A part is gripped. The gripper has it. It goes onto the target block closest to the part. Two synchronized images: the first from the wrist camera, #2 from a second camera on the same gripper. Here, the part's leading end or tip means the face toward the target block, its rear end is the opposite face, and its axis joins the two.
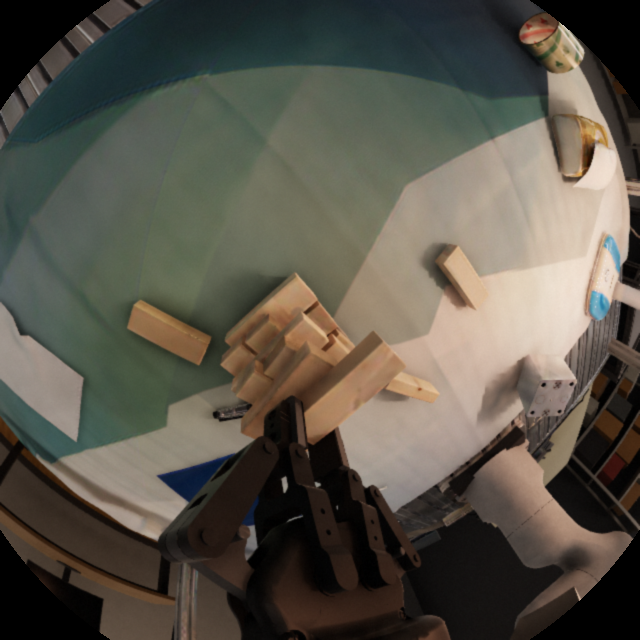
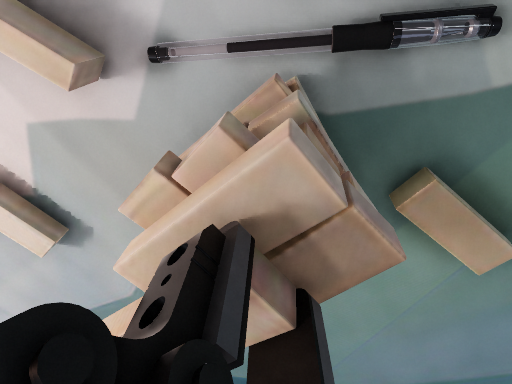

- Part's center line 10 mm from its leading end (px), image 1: (343, 395)
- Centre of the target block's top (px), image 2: (214, 242)
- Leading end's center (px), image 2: (187, 305)
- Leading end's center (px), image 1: (338, 385)
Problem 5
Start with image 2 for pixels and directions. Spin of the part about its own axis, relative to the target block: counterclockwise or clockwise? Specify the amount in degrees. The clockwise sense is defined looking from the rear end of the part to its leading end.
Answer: 2° clockwise
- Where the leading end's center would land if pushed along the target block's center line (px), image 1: (338, 384)
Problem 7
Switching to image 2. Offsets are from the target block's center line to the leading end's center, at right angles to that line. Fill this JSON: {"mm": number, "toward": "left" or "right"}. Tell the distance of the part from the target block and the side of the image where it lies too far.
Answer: {"mm": 2, "toward": "left"}
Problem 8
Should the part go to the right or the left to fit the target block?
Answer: It should go to the right.
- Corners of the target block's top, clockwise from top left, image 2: (109, 269), (290, 133), (352, 207), (167, 310)
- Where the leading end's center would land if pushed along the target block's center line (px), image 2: (188, 303)
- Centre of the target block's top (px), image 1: (322, 422)
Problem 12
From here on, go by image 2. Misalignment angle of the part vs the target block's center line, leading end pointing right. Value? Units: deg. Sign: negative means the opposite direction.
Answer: 0
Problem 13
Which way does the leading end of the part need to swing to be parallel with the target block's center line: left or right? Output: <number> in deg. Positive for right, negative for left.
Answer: 0
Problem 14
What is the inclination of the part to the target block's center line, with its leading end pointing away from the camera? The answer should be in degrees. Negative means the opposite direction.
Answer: 0
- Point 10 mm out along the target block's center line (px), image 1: (326, 432)
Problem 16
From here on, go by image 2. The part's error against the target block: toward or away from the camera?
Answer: Away
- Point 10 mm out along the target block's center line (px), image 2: (205, 267)
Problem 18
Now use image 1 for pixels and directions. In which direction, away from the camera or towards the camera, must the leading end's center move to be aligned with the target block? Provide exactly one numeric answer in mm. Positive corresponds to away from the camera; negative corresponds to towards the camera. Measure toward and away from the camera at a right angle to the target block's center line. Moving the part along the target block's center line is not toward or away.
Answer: 26
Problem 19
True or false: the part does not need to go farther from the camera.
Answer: False
